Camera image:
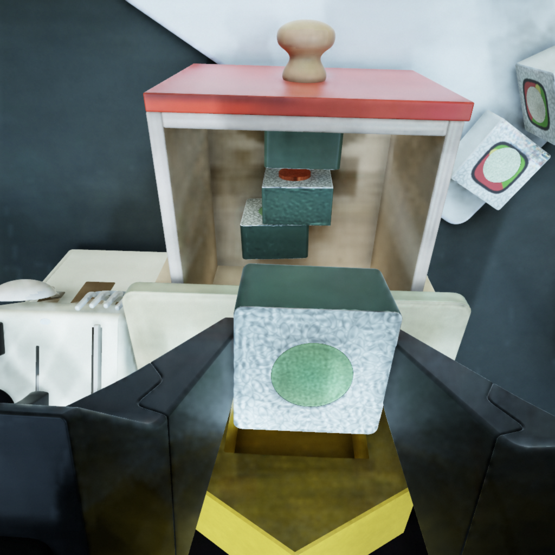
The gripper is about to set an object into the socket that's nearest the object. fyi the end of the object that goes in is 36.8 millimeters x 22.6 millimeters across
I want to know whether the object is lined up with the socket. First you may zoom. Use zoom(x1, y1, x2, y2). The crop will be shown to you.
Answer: zoom(130, 245, 440, 555)
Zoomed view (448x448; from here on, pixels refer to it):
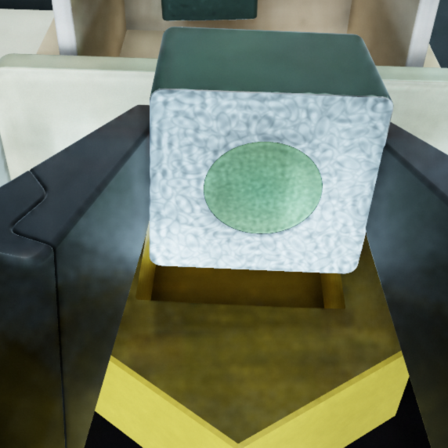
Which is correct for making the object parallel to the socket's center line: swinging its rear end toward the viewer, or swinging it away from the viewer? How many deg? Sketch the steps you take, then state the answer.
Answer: Leading end at (250,227)
30 mm back along its center line: (262,93)
If it were straight, that would be at (258,105)
The difference has a component of 12.8 px away from the viewer
At about 3.71 px/mm, that's 12.8 / 3.71 = 3.5 mm
Its rear end leans asin(3.5 / 30) = 7° that way, so its leading end points toward the viewer
=> Toward, 7°
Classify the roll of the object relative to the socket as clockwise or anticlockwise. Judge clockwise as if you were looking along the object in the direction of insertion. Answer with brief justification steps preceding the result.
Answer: Across its leading end, its midline runs from (157,223) to (344,230)
Matched to the socket, that would run from (157,221) to (344,233)
So it's rolled about 2° anticlockwise
=> Anticlockwise
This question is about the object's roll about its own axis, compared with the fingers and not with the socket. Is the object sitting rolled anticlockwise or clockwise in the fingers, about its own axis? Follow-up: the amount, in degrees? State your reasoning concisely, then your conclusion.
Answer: Across its leading end, its midline runs from (157,223) to (344,230)
Square in the fingers, that would run from (157,222) to (344,232)
So it's rolled about 1° anticlockwise
=> Anticlockwise, 1°
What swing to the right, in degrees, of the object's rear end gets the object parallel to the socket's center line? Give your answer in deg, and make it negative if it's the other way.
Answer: -1
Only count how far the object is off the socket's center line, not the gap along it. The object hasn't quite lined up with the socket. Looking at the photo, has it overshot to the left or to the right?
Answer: It has overshot to the right.
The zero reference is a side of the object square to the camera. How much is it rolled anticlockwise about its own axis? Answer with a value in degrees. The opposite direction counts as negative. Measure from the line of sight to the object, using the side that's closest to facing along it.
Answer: 6
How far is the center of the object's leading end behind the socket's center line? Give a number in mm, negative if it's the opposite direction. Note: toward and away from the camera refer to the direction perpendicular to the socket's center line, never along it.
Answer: -4.4
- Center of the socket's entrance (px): (240,248)
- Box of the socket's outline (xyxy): [134, 197, 346, 310]
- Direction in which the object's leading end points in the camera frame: [-0.04, 0.89, 0.45]
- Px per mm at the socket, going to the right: 4.8
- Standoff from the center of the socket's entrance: 12.1 mm
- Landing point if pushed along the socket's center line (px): (248,267)
